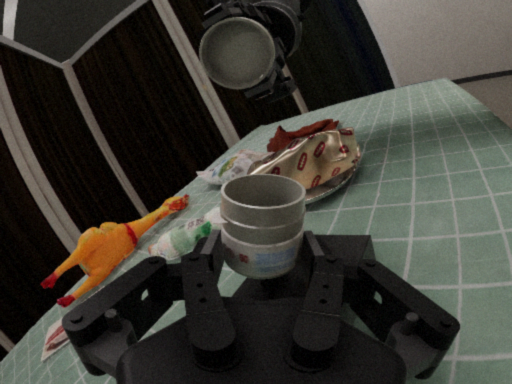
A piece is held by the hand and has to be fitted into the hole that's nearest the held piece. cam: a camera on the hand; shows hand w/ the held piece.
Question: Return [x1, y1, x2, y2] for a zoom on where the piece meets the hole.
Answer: [100, 140, 340, 380]
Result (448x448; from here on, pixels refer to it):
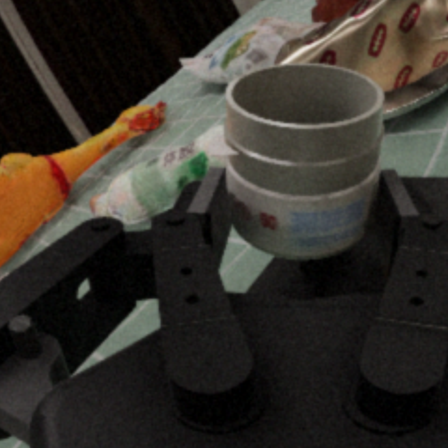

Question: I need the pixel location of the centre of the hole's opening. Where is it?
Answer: (365, 246)

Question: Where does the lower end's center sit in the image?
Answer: (301, 215)

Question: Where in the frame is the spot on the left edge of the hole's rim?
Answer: (302, 280)

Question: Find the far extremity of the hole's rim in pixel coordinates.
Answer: (343, 211)

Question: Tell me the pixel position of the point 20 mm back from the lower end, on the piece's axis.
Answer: (302, 165)

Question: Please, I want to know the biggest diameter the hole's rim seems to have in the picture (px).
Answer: 143

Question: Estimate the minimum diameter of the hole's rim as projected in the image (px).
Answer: 93

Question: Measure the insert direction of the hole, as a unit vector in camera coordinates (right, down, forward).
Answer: [0.42, 0.84, 0.35]

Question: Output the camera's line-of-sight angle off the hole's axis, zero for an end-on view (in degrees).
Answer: 48.7

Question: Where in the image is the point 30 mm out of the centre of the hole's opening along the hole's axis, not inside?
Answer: (333, 184)

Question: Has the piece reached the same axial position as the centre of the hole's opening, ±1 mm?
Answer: no

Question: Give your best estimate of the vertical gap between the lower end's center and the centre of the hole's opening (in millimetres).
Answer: 22

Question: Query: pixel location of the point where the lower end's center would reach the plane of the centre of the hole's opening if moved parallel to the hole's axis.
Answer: (326, 257)

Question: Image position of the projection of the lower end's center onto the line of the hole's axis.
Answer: (343, 202)

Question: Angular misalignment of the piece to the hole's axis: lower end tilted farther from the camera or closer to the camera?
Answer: farther

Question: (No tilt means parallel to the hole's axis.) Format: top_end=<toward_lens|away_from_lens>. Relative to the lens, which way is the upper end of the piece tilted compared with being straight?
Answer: top_end=toward_lens

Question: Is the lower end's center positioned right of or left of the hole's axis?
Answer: left

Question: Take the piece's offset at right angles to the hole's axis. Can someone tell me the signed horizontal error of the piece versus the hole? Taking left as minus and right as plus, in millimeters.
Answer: -14 mm

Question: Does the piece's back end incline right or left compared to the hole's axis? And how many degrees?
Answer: 24.3° right

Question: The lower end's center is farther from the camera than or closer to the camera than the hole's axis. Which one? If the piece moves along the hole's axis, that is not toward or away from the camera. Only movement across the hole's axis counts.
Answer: farther

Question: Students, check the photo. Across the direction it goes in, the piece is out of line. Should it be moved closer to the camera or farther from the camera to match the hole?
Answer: Closer
